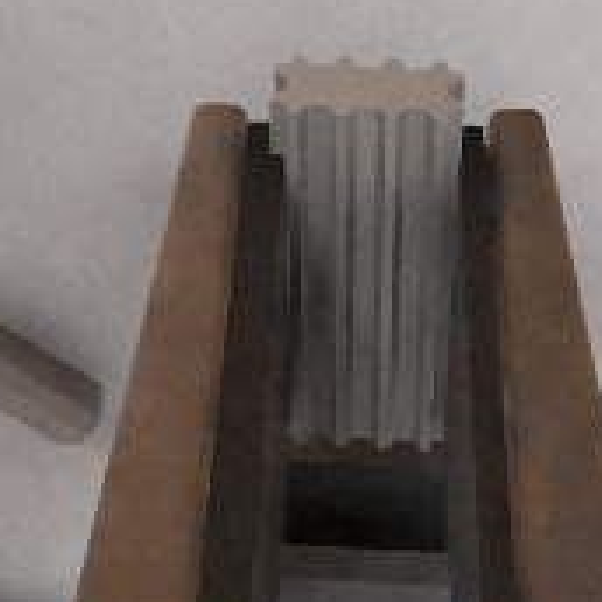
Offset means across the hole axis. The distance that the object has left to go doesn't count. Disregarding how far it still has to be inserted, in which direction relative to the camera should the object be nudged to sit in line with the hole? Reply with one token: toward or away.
toward
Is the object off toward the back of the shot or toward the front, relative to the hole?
Toward the back
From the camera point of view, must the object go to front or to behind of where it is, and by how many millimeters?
To front, 3.4 mm
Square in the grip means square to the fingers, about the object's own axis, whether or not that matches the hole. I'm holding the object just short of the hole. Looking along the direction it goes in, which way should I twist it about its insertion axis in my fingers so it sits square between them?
Counterclockwise
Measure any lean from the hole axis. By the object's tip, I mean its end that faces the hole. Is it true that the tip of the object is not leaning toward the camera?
Yes
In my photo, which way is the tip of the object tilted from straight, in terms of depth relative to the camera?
Away from the camera
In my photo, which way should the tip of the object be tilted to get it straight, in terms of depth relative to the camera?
Toward the camera
